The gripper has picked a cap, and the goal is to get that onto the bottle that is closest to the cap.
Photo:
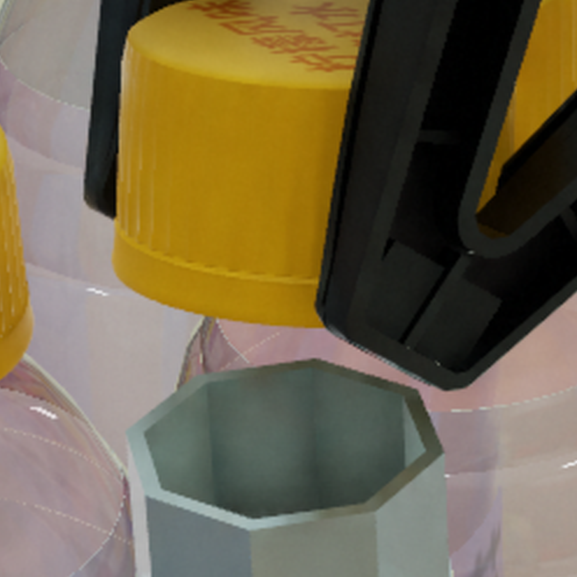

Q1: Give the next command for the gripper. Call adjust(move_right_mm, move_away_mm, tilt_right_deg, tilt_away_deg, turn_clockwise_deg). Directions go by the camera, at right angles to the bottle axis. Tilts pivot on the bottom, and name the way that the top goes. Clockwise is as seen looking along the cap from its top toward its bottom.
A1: adjust(-3.0, -1.9, -5, -13, 0)
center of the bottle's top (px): (283, 441)
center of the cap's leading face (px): (312, 268)
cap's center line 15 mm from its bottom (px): (318, 81)
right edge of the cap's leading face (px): (512, 274)
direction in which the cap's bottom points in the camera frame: [-0.03, 0.94, 0.34]
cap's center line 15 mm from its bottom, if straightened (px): (302, 98)
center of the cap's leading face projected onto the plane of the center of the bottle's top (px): (320, 426)
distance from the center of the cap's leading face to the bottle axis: 3.6 mm
